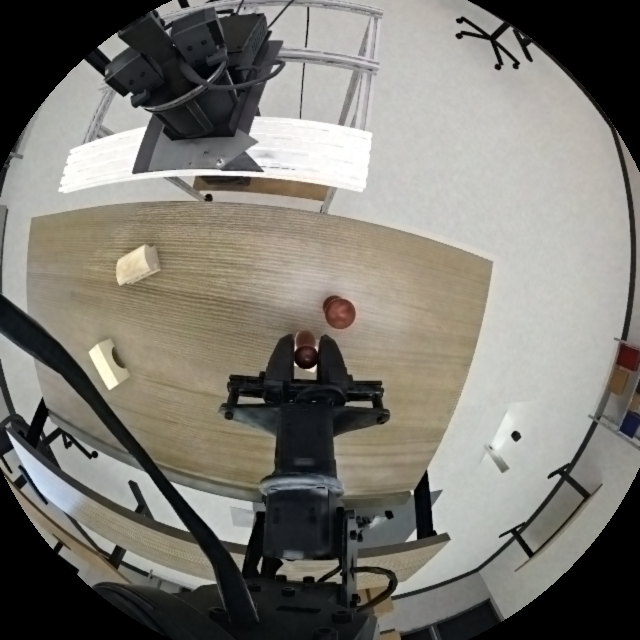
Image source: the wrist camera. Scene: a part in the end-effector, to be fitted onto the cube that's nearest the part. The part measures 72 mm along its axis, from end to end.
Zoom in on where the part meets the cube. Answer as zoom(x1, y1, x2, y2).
zoom(230, 280, 350, 400)
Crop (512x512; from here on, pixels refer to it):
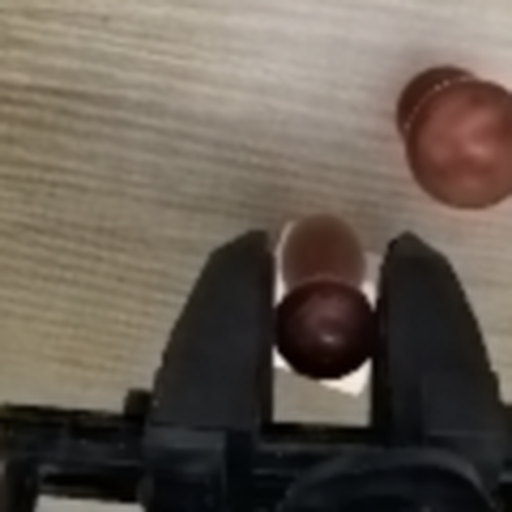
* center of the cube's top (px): (324, 326)
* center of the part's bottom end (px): (322, 246)
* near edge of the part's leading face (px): (320, 210)
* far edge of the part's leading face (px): (324, 281)
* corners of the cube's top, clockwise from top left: (289, 250), (405, 296), (358, 398), (244, 355)
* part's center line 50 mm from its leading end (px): (324, 306)
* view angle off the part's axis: 13°
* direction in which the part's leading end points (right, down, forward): [-0.06, -0.15, 0.99]
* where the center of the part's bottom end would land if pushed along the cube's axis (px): (322, 244)
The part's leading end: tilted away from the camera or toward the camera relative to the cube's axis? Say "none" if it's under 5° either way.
none
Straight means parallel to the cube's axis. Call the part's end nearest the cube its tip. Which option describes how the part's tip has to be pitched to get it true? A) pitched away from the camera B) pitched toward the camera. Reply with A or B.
B
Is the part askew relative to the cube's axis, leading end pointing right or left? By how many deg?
0°
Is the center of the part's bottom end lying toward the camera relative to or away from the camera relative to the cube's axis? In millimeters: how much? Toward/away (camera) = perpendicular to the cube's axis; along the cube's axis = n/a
toward, 20.2 mm
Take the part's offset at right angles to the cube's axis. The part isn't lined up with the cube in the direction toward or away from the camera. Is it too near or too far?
Too near
